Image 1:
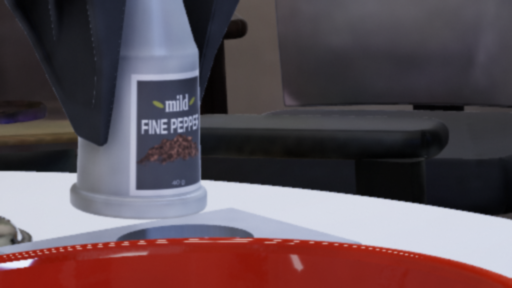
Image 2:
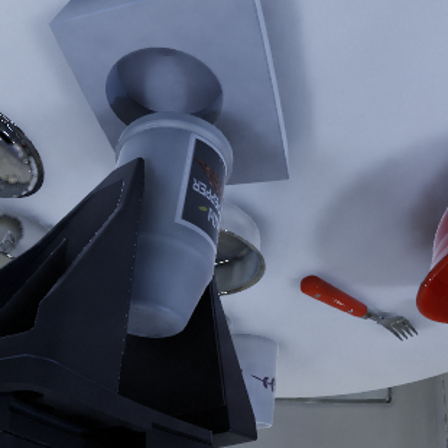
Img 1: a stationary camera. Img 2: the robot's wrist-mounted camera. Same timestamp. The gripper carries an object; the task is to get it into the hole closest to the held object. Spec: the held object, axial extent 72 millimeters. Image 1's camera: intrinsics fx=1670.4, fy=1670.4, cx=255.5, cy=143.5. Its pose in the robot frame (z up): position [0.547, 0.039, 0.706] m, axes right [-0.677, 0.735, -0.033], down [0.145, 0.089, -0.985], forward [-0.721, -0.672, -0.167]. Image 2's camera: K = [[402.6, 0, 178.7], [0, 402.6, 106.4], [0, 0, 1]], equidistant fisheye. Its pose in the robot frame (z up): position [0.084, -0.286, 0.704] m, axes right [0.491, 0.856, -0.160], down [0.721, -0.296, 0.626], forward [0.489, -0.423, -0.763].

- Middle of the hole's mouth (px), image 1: [184, 239]
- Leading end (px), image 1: [138, 205]
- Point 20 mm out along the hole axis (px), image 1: [182, 181]
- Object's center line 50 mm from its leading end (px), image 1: [141, 56]
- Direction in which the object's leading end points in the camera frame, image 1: [-0.03, 0.99, 0.17]
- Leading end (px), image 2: [174, 155]
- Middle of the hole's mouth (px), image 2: [162, 97]
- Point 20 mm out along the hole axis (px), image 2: [152, 130]
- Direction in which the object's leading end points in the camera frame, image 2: [0.14, -0.58, 0.80]
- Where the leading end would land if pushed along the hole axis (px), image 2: [180, 131]
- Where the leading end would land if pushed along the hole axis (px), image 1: [140, 248]
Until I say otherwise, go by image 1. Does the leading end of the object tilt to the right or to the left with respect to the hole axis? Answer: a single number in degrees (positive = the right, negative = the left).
-4
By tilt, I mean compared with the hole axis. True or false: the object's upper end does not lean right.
false
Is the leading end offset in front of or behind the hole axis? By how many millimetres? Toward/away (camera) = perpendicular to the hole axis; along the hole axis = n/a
In front, 11.1 mm
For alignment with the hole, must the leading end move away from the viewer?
Yes
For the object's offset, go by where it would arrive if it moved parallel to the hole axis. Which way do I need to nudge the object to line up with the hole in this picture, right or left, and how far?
Right, 15.1 mm
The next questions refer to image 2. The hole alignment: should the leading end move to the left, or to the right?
Left
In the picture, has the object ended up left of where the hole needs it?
No
